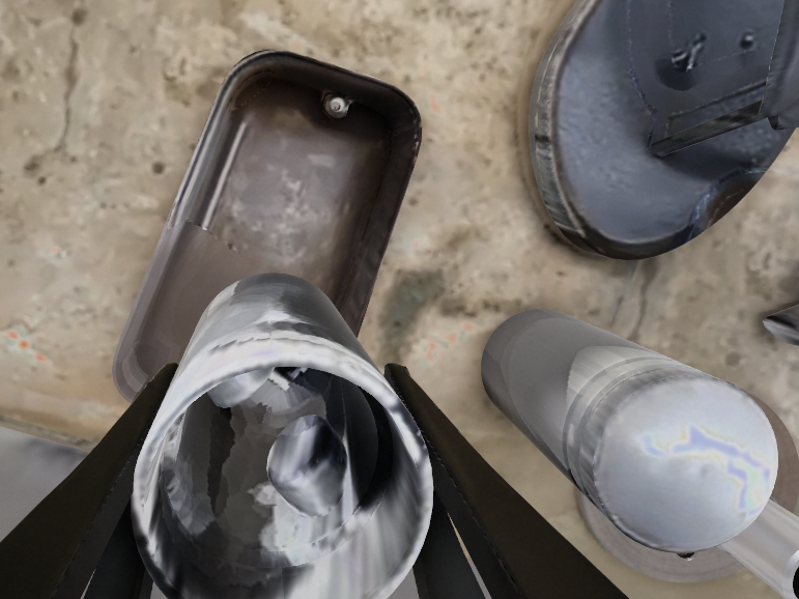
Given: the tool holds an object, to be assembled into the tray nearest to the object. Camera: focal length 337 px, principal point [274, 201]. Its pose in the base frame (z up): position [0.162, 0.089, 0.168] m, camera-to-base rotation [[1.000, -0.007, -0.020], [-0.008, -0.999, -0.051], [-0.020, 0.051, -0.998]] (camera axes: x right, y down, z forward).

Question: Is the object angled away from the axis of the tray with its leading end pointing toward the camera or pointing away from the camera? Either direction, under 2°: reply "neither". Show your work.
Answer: If it were straight, the object would be seen about 27° from end-on
It's seen about 27° from end-on
Its rear end leans 27 - 27 = 0°
Answer: neither
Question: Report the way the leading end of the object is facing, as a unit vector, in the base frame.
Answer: [0.00, 0.01, -1.00]
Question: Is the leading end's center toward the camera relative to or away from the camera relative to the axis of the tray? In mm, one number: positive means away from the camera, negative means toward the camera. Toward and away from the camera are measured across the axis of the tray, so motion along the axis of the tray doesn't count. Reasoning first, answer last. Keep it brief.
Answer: Leading end at [268, 348], tray at [265, 252]
Gap along the axis ≈ 22.3 mm
Pushed straight in, it lands at [270, 323]
Its miss has a component of 69.2 px away from the camera
Scale that way ≈ 2.29 px/mm
Offset = 69.2 / 2.29 = 30.2 mm
Answer: +30.2
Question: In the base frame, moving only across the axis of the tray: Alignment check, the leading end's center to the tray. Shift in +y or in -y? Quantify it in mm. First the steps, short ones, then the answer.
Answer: Move right ≈ -5.8 mm, along [0.99, -0.13, 0.00]
Move away from the camera ≈ -30.3 mm, along [-0.13, -0.99, 0.00]
y: -5.8 × -0.13 + -30.3 × -0.99 = 30.8 mm
Answer: +y, 30.8 mm
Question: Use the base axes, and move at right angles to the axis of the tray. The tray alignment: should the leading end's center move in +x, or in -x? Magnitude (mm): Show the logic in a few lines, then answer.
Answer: Move right ≈ -5.8 mm, along [0.99, -0.13, 0.00]
Move away from the camera ≈ -30.3 mm, along [-0.13, -0.99, 0.00]
x: -5.8 × 0.99 + -30.3 × -0.13 = -1.8 mm
Answer: -x, 1.8 mm
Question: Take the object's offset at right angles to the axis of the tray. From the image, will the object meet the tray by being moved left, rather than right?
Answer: Yes
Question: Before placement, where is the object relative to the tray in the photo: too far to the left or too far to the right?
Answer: It's too far to the right.
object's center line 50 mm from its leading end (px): [258, 460]
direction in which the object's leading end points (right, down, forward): [0.02, -0.06, 1.00]
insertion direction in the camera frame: [0.02, -0.05, 1.00]
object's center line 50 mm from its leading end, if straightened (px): [259, 459]
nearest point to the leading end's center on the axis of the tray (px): [262, 265]
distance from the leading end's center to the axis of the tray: 30.8 mm
